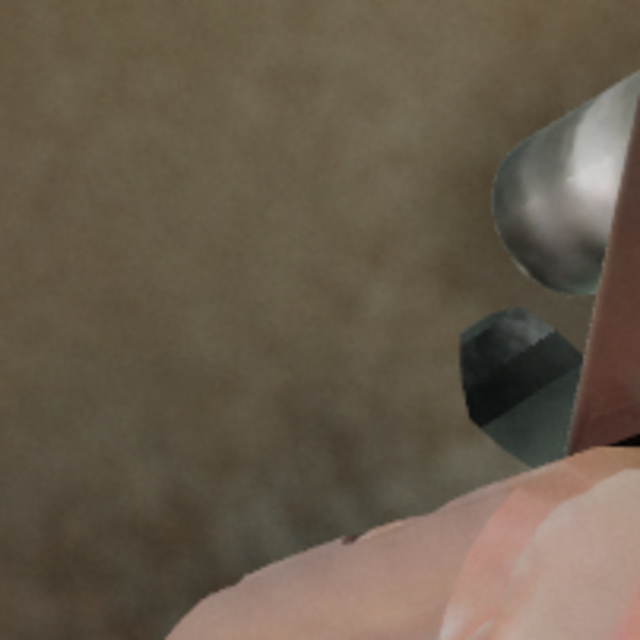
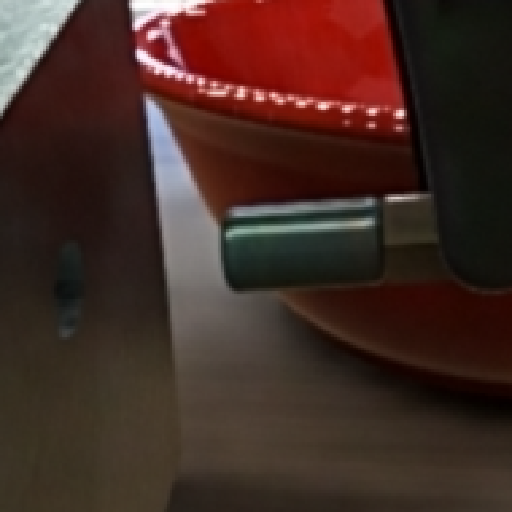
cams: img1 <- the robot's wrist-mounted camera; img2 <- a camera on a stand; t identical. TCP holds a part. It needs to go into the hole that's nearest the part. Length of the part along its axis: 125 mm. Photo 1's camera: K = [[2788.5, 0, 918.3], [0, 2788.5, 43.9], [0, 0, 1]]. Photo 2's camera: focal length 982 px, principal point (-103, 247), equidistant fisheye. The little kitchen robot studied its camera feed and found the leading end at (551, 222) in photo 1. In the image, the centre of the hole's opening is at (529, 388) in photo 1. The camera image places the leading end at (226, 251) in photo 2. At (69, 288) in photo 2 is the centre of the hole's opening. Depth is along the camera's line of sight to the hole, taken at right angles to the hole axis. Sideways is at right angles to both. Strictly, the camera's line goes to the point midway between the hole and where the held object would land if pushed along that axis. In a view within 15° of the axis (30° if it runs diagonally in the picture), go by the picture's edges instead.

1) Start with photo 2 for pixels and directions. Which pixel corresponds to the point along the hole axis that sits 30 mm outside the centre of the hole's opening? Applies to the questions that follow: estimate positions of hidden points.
(462, 303)

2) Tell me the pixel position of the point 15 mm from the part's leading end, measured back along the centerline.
(409, 238)

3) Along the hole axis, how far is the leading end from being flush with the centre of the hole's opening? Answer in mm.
11 mm

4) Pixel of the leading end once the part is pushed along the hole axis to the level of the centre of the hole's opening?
(93, 247)

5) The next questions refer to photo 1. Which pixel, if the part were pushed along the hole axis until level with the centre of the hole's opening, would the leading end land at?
(391, 334)

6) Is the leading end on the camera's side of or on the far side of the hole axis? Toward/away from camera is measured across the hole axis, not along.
Camera's side

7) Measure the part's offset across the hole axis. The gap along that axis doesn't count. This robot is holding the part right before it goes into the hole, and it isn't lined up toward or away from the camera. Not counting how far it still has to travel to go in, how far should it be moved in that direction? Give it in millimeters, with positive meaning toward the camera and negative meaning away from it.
-5 mm

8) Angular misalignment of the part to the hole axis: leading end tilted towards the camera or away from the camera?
Away

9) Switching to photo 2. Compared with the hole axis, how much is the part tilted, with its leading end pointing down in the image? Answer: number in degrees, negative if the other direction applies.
5

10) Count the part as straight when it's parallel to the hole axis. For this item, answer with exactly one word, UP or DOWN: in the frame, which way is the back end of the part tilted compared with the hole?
UP
